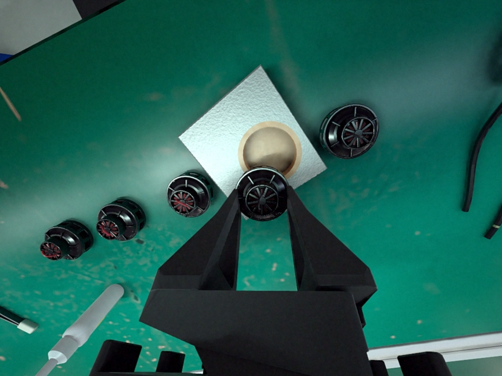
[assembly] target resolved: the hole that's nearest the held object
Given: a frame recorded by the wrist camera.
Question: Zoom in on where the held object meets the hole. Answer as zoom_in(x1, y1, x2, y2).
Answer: zoom_in(160, 80, 350, 270)
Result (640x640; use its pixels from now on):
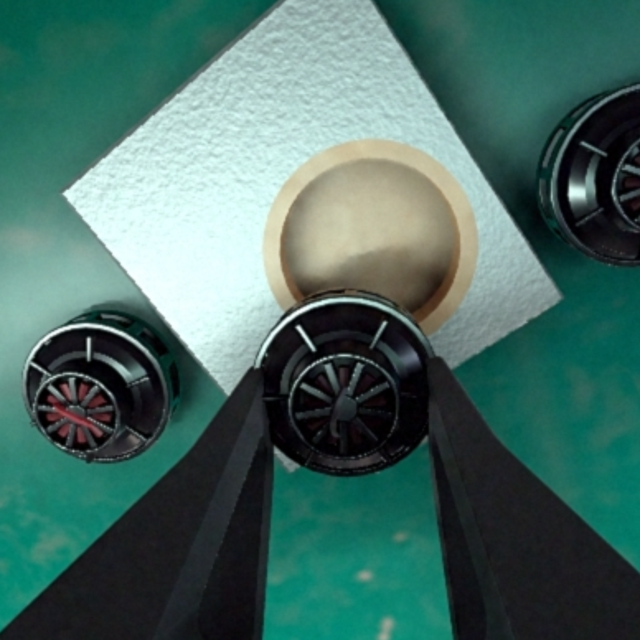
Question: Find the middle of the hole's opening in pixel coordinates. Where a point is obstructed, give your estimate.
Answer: [369, 252]
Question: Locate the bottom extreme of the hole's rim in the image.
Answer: [366, 338]
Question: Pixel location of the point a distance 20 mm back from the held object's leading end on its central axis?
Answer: [344, 398]
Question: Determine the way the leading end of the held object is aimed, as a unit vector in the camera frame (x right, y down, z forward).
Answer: [0.07, -0.25, 0.96]
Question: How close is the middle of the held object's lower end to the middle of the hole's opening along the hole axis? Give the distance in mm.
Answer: Can't tell exactly when looking along the axis: probably 0 to 11 mm. A look from the side would settle it.
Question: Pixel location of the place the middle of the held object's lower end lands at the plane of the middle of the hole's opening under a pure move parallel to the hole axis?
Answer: [346, 366]
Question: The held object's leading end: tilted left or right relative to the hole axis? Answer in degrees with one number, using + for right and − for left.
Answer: 0.0
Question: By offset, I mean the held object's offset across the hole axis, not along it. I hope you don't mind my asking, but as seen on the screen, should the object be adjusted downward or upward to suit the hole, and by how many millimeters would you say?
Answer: Upward, 26.4 mm
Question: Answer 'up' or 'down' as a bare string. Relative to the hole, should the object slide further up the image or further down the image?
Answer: up
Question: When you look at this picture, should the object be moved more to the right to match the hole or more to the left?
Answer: right
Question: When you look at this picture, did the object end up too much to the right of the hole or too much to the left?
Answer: left
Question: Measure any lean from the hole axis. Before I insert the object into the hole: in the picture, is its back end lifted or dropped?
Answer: Lifted
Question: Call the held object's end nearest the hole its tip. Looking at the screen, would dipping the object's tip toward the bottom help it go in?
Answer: No
